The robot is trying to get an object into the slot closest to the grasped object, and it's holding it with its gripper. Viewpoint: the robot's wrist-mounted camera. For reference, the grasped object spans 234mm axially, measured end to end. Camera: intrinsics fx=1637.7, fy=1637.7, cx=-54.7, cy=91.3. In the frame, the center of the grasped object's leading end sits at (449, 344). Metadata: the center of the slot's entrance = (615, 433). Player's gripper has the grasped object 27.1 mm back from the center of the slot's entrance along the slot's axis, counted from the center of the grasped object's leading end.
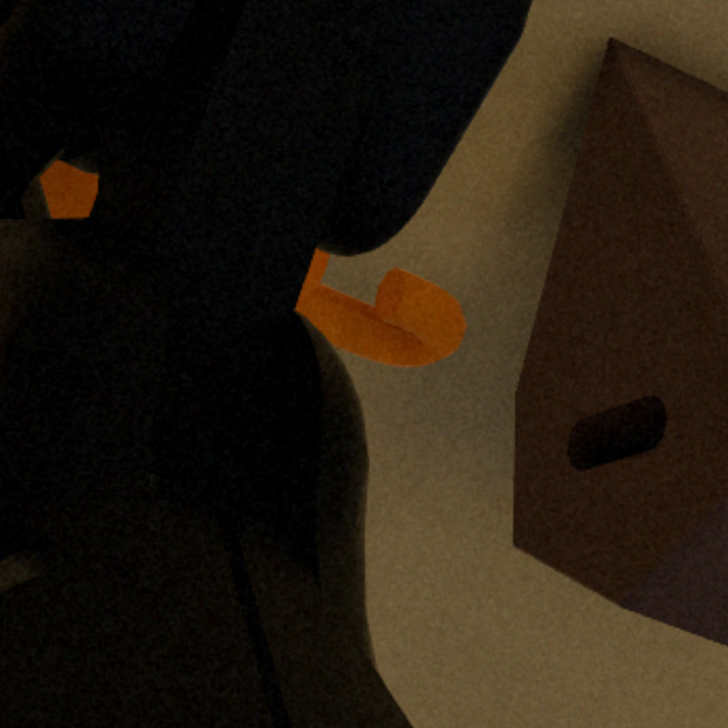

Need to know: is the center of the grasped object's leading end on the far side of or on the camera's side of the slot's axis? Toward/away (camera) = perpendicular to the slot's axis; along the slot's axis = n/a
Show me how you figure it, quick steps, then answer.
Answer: Leading end at (449, 344), slot at (615, 433)
Gap along the axis ≈ 27.1 mm
Pushed straight in, it lands at (615, 411)
Its miss has a component of 7.9 px away from the camera
Scale that way ≈ 5.27 px/mm
Offset = 7.9 / 5.27 = 1.5 mm
So: Far side
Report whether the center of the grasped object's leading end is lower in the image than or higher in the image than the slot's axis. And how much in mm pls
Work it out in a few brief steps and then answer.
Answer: Leading end at (449, 344), slot at (615, 433)
Gap along the axis ≈ 27.1 mm
Pushed straight in, it lands at (615, 411)
Its miss has a component of 20.5 px up in the image
Scale that way ≈ 7.57 px/mm
Offset = 20.5 / 7.57 = 2.7 mm
So: 2.7 mm higher
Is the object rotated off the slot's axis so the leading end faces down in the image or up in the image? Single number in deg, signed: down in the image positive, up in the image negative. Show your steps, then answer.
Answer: Leading end at (449, 344)
50 mm back along its center line: (117, 201)
If it were straight, that would be at (111, 208)
The difference has a component of 9.0 px up in the image
At about 8.32 px/mm, that's 9.0 / 8.32 = 1.1 mm
Its rear end leans asin(1.1 / 50) = 1° that way, so its leading end points down in the image
So: 1
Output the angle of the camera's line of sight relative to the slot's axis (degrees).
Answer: 51
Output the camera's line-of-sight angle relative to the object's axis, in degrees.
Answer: 55
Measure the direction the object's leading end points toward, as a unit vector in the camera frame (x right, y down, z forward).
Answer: [0.88, 0.39, 0.27]
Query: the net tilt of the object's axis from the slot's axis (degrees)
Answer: 2
